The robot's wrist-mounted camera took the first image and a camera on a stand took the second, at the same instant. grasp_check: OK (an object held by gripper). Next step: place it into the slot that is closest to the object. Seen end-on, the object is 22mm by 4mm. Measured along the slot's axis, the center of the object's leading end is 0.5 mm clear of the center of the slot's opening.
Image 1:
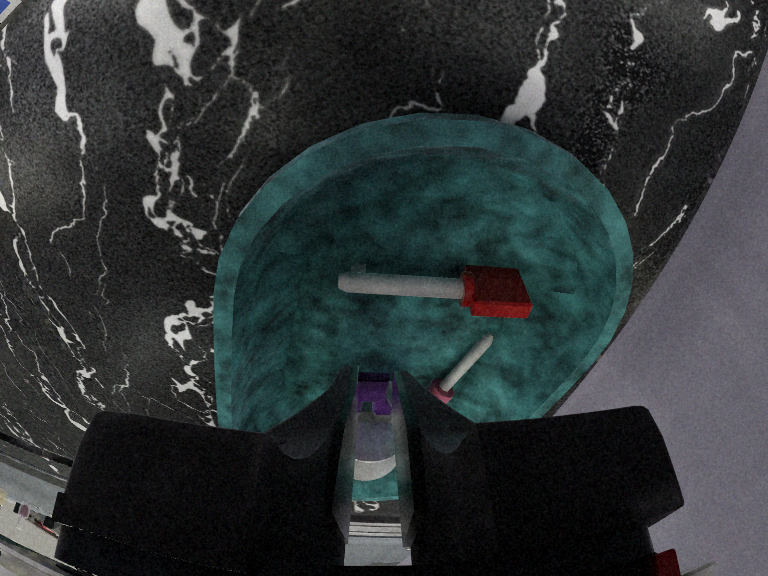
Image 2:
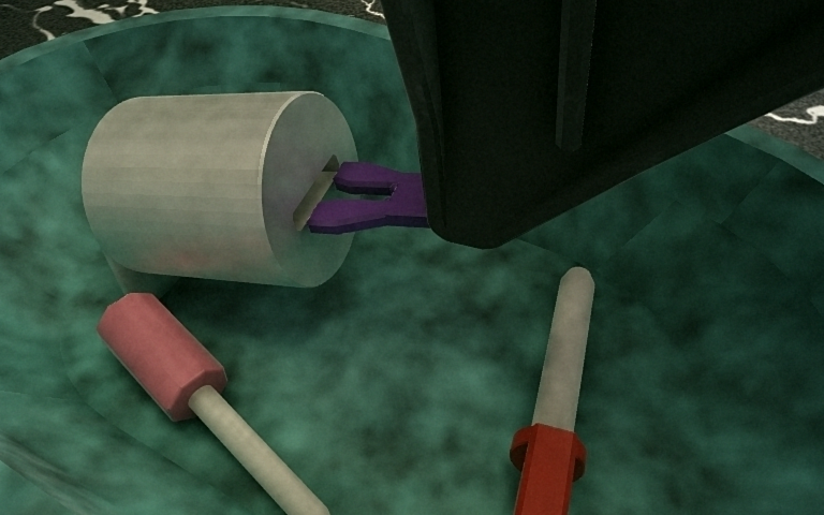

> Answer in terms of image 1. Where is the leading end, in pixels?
(366, 411)

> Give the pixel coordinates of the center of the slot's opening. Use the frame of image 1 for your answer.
(369, 417)

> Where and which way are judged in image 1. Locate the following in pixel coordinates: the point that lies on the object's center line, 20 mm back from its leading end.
(368, 394)

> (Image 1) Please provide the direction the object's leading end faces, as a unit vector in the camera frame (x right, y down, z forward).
[-0.08, 0.63, 0.77]

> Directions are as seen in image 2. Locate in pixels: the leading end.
(325, 195)

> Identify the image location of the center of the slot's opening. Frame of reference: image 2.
(317, 191)

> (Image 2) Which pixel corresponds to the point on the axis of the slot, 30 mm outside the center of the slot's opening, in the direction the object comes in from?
(447, 195)

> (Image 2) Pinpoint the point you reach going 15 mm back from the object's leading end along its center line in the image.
(387, 198)

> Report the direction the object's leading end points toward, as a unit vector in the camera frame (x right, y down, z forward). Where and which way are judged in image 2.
[-0.93, -0.07, 0.35]

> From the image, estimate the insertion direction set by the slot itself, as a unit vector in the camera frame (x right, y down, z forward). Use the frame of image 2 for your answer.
[-0.93, -0.06, 0.37]

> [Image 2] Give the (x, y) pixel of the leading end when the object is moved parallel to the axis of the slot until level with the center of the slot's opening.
(323, 195)

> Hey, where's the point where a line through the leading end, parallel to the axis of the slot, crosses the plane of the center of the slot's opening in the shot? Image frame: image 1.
(366, 412)

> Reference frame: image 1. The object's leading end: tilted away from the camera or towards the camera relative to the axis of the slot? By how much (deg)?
1° towards

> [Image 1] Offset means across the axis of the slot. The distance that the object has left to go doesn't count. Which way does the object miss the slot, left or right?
left

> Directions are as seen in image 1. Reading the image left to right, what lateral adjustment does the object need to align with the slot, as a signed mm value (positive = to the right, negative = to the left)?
+1.9 mm

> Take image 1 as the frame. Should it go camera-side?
Yes.

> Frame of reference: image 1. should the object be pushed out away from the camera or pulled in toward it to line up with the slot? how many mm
pulled in toward the camera, 2.2 mm
